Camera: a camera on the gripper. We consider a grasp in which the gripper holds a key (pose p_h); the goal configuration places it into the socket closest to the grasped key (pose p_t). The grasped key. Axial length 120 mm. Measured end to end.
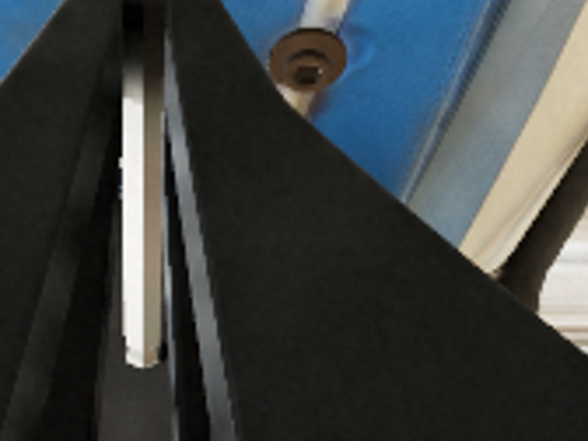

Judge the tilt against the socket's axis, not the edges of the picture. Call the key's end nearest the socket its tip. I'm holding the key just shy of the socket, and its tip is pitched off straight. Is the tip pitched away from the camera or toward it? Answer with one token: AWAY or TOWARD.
AWAY

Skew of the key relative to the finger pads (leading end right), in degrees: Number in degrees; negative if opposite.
0.1

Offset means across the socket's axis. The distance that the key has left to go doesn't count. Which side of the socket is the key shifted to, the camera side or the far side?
The camera side, 7.6 mm.

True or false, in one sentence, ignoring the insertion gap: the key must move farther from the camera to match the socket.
True, it must move farther from the camera.

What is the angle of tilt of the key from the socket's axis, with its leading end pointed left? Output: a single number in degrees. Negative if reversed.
-0.3

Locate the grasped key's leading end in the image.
(143,357)

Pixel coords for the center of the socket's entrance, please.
(146,350)

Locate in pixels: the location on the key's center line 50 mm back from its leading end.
(143,179)

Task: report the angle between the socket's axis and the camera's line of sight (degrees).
34.7°

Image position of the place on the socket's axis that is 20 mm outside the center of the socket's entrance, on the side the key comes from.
(147,278)

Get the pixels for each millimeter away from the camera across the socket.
4.8

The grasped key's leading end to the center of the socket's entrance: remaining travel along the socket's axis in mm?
9.0 mm

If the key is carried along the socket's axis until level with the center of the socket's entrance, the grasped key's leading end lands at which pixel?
(142,388)
